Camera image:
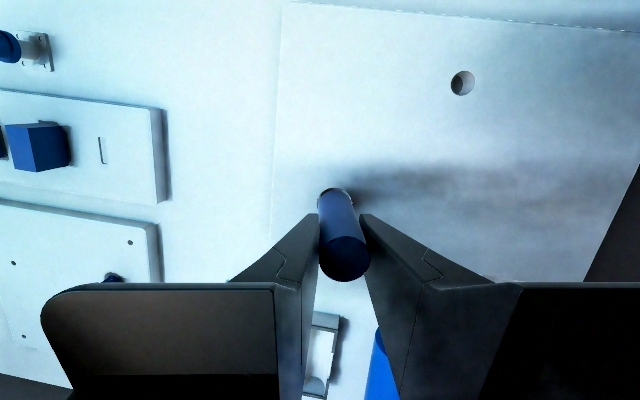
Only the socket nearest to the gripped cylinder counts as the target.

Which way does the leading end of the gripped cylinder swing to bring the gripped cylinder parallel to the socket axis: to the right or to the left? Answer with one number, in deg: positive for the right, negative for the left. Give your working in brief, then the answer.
Leading end at (334, 206)
30 mm back along its center line: (339, 233)
If it were straight, that would be at (328, 233)
The difference has a component of 11.4 px to the right
At about 2.75 px/mm, that's 11.4 / 2.75 = 4.1 mm
Its rear end leans asin(4.1 / 30) = 8° that way, so its leading end points to the left
Final answer: 8
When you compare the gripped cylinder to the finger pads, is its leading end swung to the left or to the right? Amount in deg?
right, 1°
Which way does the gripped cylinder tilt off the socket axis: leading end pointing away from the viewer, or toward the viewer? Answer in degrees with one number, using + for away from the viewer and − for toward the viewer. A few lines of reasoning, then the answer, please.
Leading end at (334, 206)
30 mm back along its center line: (339, 233)
If it were straight, that would be at (328, 233)
The difference has a component of 2.2 px toward the viewer
At about 2.49 px/mm, that's 2.2 / 2.49 = 0.9 mm
Its rear end leans asin(0.9 / 30) = 2° that way, so its leading end points away from the viewer
Final answer: 2
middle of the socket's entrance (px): (334, 204)
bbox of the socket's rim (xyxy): [316, 187, 352, 221]
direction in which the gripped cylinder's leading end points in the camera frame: [-0.02, -0.31, 0.95]
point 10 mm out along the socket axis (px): (332, 212)
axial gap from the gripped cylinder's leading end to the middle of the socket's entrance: 3.1 mm
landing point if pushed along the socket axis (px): (335, 204)
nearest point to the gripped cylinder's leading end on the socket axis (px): (334, 207)
